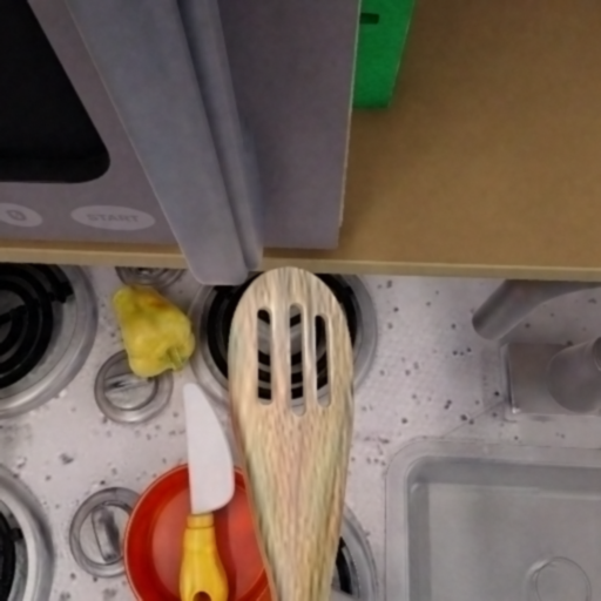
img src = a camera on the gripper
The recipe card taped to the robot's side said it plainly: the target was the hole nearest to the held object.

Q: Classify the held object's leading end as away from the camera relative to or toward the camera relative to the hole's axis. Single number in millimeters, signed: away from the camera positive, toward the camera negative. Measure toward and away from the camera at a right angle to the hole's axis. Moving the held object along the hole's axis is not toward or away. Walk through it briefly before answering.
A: Leading end at (289, 267), hole at (322, 17)
Gap along the axis ≈ 75.0 mm
Pushed straight in, it lands at (284, 40)
Its miss has a component of 20.6 px away from the camera
Scale that way ≈ 2.59 px/mm
Offset = 20.6 / 2.59 = 8.0 mm
=> 8.0

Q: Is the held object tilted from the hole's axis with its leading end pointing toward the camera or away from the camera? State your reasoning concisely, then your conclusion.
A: If it were straight, the held object would be seen about 66° from end-on
It's seen about 70° from end-on
Its tail end leans 70 - 66 = 4° away from the camera, so its leading end points toward the camera
=> toward

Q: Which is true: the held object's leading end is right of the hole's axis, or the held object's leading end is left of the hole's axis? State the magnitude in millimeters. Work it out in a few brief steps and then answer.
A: Leading end at (289, 267), hole at (322, 17)
Gap along the axis ≈ 75.0 mm
Pushed straight in, it lands at (284, 40)
Its miss has a component of 38.5 px left
Scale that way ≈ 3.38 px/mm
Offset = 38.5 / 3.38 = 11.4 mm
=> left, 11.4 mm
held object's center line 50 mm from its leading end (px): (294, 467)
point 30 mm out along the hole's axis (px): (327, 102)
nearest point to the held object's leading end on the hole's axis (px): (334, 252)
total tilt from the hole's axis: 4°
